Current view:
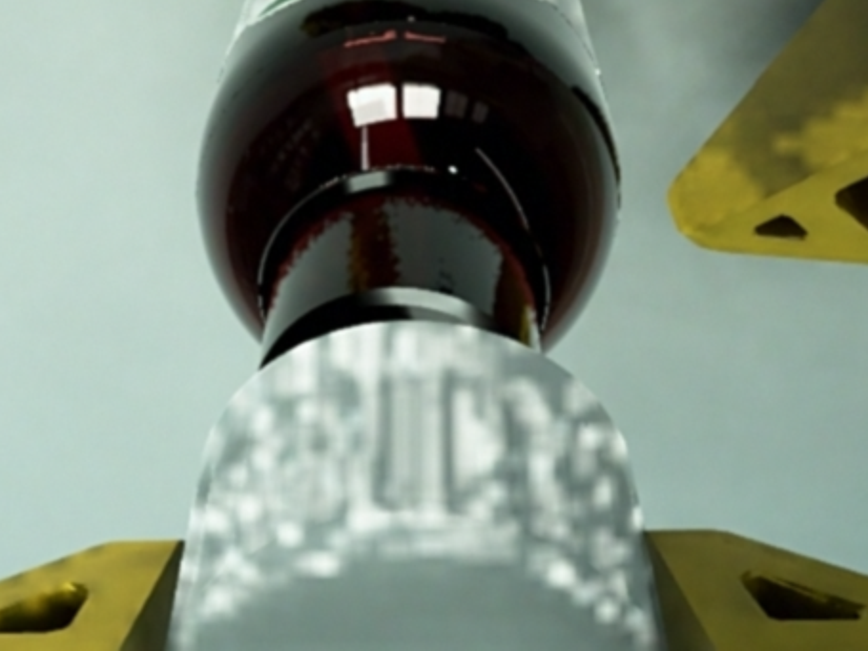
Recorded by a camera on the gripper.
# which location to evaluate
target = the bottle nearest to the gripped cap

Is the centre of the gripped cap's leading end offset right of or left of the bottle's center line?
Right
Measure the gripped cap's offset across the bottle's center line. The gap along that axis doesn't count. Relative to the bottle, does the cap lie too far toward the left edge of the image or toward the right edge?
It lies too far toward the right edge.
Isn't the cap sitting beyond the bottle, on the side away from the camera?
No
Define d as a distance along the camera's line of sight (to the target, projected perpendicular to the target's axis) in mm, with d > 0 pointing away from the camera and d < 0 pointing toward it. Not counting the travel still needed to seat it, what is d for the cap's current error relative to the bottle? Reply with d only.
-10.5
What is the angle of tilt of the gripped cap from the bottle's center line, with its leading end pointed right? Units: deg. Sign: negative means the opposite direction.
-1
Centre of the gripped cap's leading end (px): (414, 502)
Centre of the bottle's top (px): (398, 413)
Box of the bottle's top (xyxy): [251, 287, 546, 528]
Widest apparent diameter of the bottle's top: 296 px
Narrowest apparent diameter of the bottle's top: 240 px
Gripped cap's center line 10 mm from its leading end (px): (414, 612)
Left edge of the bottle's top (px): (250, 407)
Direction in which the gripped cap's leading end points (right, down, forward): [0.05, -0.41, 0.91]
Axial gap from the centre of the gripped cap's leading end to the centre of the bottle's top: 23.5 mm
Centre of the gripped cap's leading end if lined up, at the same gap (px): (391, 617)
